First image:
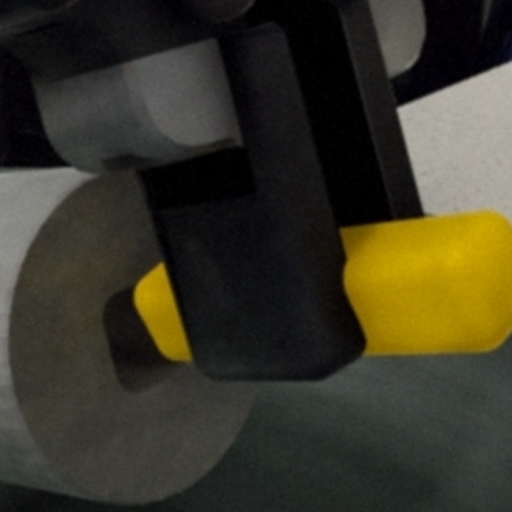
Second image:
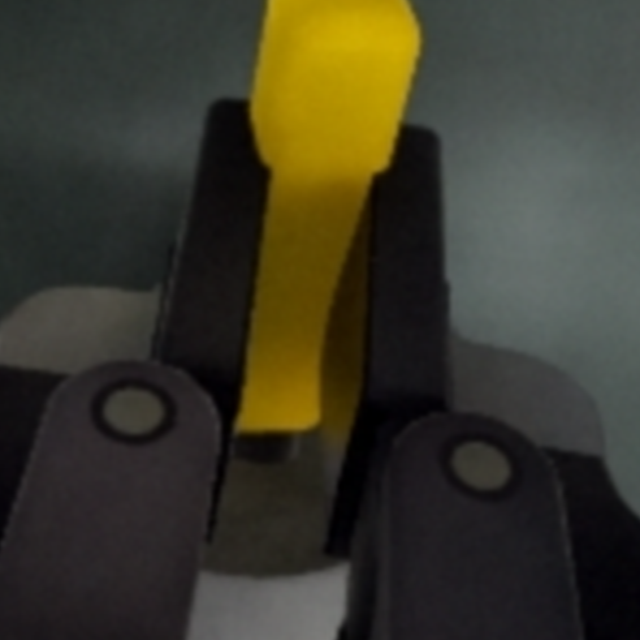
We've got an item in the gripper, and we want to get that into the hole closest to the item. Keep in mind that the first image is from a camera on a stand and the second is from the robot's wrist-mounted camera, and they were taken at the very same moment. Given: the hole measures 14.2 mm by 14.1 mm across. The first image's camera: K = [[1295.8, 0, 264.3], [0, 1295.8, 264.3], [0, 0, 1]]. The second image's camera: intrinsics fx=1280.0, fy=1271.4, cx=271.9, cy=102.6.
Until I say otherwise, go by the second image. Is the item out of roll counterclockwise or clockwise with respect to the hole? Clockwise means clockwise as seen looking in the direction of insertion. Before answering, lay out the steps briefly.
Across its leading end, its midline runs from (211, 399) to (312, 397)
Matched to the hole, that would run from (211, 389) to (313, 407)
So it's rolled about 14° counterclockwise
So: Counterclockwise
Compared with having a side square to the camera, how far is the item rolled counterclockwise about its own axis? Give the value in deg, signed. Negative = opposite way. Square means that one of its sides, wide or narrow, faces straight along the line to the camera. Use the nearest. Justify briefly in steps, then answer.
Across its leading end, its midline runs from (211, 399) to (312, 397)
Square to the camera, that would run from (212, 387) to (312, 409)
So it's rolled about 18° counterclockwise
So: 18
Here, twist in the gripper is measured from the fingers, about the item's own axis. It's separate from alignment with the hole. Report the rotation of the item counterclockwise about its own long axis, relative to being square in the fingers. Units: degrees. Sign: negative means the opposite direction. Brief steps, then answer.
Across its leading end, its midline runs from (211, 399) to (312, 397)
Square in the fingers, that would run from (211, 390) to (313, 406)
So it's rolled about 14° counterclockwise
So: 14
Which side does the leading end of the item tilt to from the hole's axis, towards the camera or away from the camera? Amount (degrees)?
4° away
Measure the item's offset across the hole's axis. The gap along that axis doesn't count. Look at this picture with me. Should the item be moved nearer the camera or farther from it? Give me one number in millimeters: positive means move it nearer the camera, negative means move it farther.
-4.8 mm
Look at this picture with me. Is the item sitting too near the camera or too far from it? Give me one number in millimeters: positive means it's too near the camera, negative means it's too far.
+4.8 mm
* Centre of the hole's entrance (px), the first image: (149, 333)
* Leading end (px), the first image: (168, 305)
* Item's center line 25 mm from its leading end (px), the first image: (307, 294)
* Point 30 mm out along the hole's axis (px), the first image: (313, 342)
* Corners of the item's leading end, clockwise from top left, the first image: (120, 292), (176, 245), (214, 316), (161, 366)
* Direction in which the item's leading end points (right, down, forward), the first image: [-0.69, 0.07, 0.72]
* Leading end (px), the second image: (262, 398)
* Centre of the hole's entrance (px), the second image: (241, 413)
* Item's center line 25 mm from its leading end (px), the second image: (298, 229)
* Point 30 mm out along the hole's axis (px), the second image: (281, 207)
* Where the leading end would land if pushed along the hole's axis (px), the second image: (252, 447)
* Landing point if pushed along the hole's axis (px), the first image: (130, 303)
